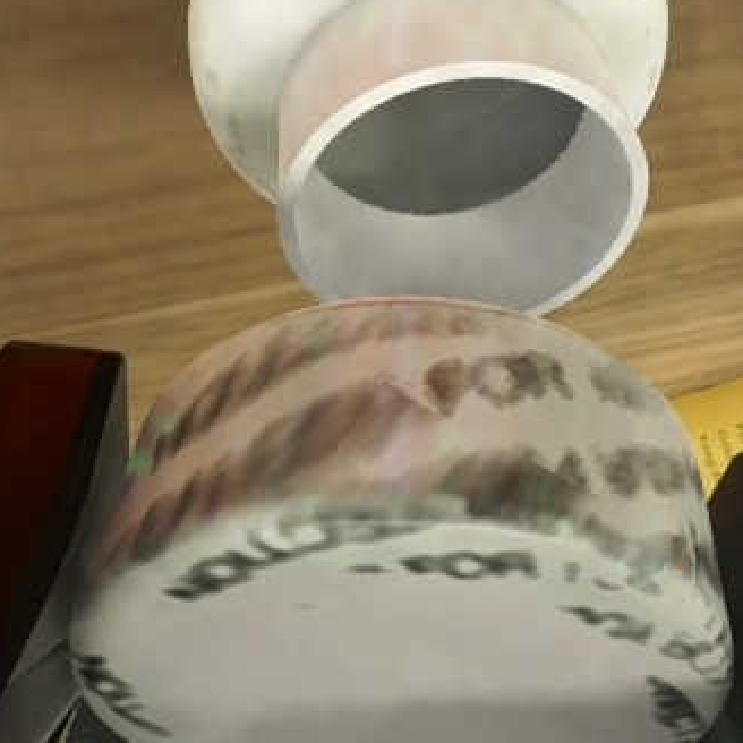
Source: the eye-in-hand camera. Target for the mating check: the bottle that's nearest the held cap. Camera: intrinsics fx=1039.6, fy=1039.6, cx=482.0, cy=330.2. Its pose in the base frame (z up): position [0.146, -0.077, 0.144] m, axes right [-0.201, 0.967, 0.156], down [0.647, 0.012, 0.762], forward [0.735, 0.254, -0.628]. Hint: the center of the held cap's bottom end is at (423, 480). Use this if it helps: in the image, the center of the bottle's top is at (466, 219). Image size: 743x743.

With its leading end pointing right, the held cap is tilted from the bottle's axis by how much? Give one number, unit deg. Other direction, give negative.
9

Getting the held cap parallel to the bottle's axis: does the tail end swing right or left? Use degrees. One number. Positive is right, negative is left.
9

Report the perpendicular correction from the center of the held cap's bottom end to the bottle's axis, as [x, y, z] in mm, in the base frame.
[-4.4, 5.7, 0.0]

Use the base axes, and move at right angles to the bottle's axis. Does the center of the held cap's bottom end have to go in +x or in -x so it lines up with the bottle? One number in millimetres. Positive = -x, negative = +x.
4

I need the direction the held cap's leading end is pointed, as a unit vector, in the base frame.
[0.06, 0.19, -0.98]

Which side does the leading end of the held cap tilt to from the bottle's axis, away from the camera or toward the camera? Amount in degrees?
6° away

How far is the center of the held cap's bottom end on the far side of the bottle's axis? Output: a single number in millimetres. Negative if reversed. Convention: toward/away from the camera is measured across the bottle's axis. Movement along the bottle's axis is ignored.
3
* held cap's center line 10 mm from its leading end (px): (414, 604)
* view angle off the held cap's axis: 53°
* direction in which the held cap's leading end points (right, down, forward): [0.02, -0.71, 0.71]
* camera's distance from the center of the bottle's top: 8.7 cm
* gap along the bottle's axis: 23 mm
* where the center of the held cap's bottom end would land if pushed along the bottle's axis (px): (391, 254)
